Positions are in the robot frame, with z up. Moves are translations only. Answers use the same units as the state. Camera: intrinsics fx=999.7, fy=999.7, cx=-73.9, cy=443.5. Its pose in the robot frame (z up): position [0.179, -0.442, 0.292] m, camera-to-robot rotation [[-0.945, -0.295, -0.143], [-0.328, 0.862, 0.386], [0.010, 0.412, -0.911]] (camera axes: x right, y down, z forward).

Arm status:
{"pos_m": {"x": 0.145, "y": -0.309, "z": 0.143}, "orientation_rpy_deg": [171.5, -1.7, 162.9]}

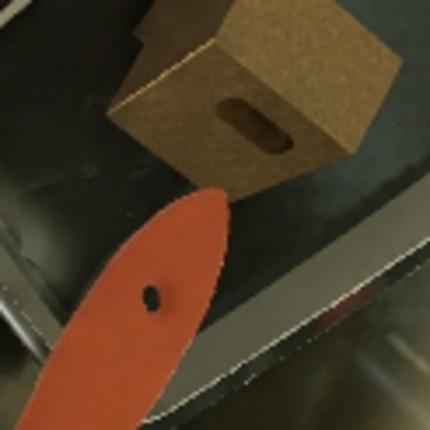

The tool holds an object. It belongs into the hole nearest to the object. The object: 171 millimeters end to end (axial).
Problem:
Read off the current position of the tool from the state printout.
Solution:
{"x": 0.145, "y": -0.309, "z": 0.143}
